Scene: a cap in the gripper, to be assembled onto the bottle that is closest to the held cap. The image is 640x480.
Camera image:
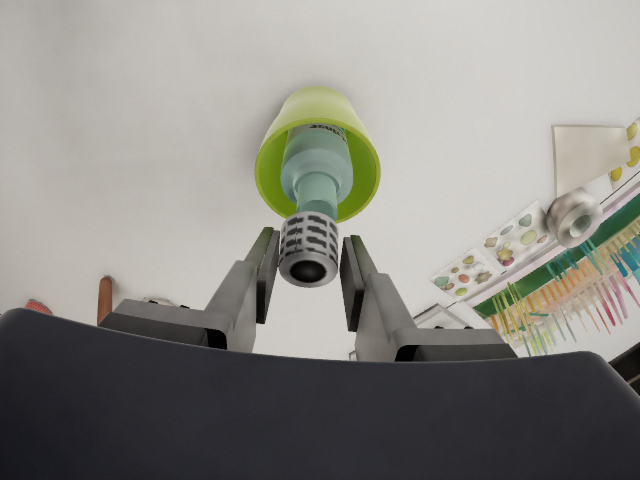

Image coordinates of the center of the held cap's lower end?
(309, 233)

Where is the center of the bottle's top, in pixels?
(317, 214)

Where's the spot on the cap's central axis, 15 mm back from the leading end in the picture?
(308, 257)

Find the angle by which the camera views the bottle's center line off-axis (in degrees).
38°

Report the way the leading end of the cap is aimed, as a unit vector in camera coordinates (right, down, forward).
[0.02, -0.72, 0.69]

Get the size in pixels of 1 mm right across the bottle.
2.1

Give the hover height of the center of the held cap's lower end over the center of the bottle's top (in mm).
8.2 mm

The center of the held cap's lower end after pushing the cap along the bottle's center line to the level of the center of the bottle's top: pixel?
(310, 222)

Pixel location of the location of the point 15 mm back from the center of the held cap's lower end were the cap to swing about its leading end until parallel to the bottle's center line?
(309, 255)

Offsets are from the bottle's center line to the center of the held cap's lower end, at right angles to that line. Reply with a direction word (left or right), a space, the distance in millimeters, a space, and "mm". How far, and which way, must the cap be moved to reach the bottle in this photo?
right 3.2 mm

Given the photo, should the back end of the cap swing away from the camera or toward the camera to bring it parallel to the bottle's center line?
toward

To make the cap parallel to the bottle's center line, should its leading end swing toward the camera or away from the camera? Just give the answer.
away

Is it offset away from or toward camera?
Away

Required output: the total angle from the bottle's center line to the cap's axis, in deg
5°
